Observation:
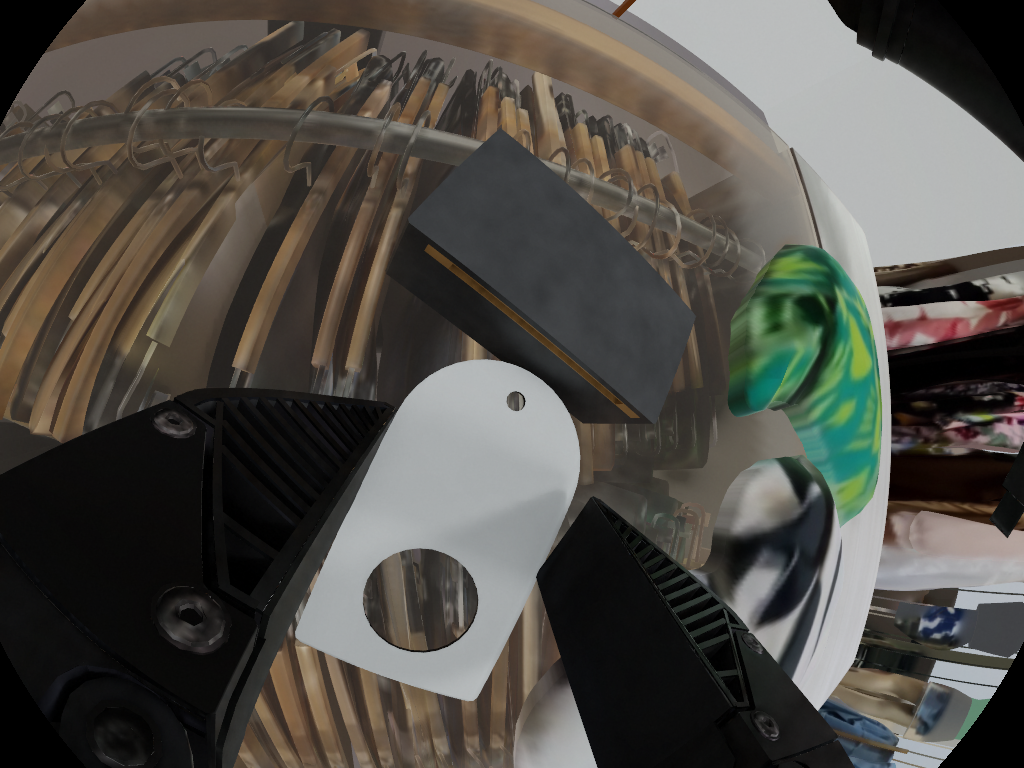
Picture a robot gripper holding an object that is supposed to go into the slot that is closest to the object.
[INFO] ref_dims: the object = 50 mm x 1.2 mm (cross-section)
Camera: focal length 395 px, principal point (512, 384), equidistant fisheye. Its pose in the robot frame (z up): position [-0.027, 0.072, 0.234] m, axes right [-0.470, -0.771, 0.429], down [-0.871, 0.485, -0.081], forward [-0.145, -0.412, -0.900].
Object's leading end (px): (528, 372)
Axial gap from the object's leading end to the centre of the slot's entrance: 1.6 mm
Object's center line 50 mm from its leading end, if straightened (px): (429, 542)
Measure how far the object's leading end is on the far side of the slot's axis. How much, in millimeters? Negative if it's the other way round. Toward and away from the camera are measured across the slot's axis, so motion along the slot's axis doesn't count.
+17.9
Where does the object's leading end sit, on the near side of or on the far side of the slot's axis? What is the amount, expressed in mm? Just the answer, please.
Far side, 17.9 mm
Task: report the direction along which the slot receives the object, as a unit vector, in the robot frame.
[0.44, -0.90, 0.00]
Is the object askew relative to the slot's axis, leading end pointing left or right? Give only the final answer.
Left
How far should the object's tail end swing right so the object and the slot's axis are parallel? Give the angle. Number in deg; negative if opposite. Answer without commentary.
-5.1
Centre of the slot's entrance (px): (543, 340)
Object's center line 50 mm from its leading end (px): (445, 550)
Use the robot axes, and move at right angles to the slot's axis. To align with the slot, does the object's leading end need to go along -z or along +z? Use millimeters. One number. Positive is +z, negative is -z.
+16.5
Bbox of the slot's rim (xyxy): [448, 263, 623, 404]
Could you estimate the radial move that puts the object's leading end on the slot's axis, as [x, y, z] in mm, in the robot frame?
[6.3, 3.1, 16.5]
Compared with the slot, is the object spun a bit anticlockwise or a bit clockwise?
anticlockwise
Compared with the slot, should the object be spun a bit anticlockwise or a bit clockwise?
clockwise
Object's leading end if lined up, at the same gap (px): (540, 345)
